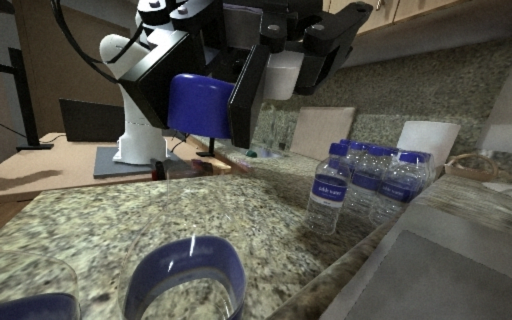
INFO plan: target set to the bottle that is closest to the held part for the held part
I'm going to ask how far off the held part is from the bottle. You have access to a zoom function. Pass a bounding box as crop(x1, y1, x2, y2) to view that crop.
crop(110, 20, 300, 210)
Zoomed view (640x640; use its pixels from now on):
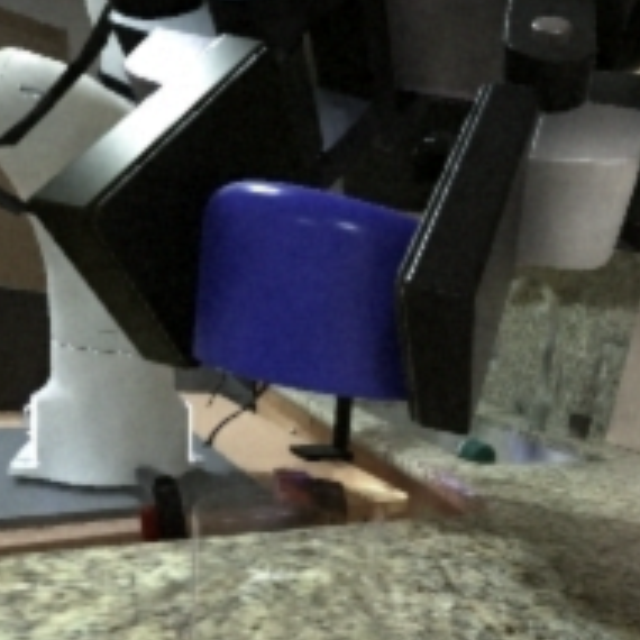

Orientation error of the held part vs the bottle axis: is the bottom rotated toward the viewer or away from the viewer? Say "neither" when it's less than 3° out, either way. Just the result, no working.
neither

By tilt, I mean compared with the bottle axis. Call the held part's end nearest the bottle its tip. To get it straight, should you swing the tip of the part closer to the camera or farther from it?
closer

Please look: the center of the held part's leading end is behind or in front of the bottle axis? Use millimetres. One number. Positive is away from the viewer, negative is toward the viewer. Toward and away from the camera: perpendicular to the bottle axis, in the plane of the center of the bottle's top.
-2.9

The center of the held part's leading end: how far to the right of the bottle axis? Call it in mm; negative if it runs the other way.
3.5

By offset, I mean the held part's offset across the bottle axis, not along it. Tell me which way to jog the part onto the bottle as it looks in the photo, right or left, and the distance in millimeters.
Left, 3.5 millimeters

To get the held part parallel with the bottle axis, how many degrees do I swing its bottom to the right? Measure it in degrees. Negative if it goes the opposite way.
3

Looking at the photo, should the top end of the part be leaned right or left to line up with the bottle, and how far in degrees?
Left, 3°
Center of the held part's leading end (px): (328, 375)
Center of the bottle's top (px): (293, 507)
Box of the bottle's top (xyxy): [192, 481, 382, 541]
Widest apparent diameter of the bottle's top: 190 px
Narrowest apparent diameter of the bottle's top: 60 px
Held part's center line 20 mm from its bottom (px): (347, 214)
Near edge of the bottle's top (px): (289, 542)
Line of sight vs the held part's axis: 82°
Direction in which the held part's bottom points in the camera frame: [-0.19, 0.95, 0.25]
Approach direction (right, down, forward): [-0.14, 0.96, 0.24]

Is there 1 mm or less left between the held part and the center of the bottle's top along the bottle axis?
No
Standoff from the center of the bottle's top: 19.7 mm
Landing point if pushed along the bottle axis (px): (319, 515)
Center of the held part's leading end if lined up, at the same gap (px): (300, 370)
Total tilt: 3°
